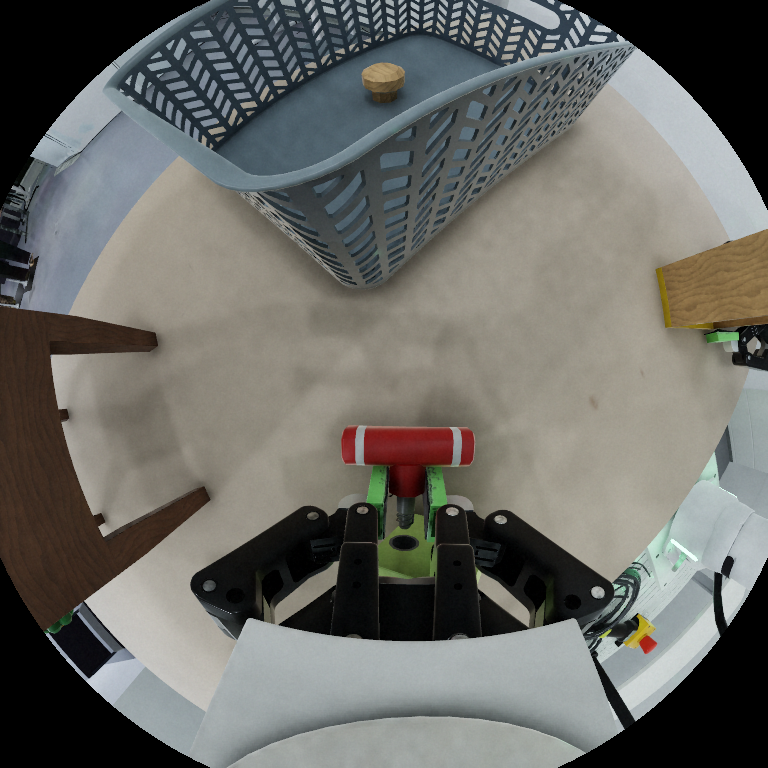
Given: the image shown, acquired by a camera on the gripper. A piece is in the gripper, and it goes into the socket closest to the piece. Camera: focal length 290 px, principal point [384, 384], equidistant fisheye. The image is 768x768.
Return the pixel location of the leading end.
[404, 527]
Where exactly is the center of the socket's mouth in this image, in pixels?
[404, 542]
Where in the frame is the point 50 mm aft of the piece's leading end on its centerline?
[408, 440]
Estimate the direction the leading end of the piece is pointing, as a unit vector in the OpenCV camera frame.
[-0.01, 1.00, 0.06]
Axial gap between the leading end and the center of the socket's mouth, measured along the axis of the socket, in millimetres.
9.2 mm
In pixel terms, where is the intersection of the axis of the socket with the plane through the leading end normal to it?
[405, 529]
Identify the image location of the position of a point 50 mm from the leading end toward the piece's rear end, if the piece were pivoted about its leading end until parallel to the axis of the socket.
[409, 440]
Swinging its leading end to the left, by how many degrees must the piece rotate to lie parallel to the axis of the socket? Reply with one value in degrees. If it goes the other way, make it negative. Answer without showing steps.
+1
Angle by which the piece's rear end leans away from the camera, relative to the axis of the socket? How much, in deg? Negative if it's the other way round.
0
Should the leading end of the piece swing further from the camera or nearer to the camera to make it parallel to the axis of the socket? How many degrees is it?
0 deg
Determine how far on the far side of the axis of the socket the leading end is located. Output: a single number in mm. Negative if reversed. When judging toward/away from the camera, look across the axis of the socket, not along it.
+1.8
